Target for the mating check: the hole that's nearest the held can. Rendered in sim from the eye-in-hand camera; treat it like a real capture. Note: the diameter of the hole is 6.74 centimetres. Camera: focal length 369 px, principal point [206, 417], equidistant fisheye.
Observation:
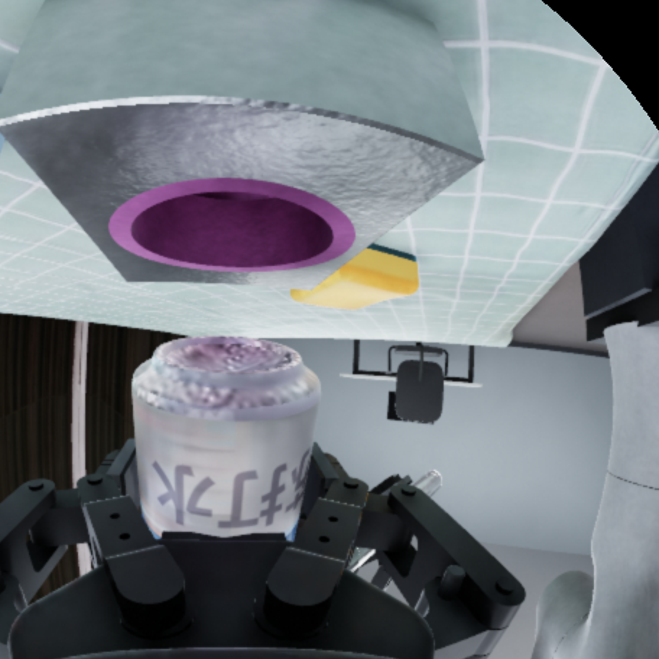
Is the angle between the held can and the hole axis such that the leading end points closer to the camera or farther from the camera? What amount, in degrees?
19 degrees closer

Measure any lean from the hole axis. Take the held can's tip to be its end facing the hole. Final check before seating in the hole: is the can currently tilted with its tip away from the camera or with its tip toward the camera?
It is tilted with its tip 19° toward the camera.

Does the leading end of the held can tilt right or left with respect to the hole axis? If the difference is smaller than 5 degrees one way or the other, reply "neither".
neither

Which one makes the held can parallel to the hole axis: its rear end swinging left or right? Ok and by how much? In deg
0 degrees

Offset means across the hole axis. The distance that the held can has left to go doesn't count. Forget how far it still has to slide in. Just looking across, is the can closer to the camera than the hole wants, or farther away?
farther away
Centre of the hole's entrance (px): [231, 238]
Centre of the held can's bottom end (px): [228, 350]
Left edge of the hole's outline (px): [133, 238]
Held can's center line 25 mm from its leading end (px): [225, 418]
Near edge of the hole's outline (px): [233, 191]
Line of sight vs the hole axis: 68 degrees
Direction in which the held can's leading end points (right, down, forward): [0.02, -0.91, -0.42]
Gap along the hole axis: 38.4 mm
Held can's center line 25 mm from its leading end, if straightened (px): [224, 424]
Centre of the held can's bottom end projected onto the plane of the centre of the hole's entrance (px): [231, 242]
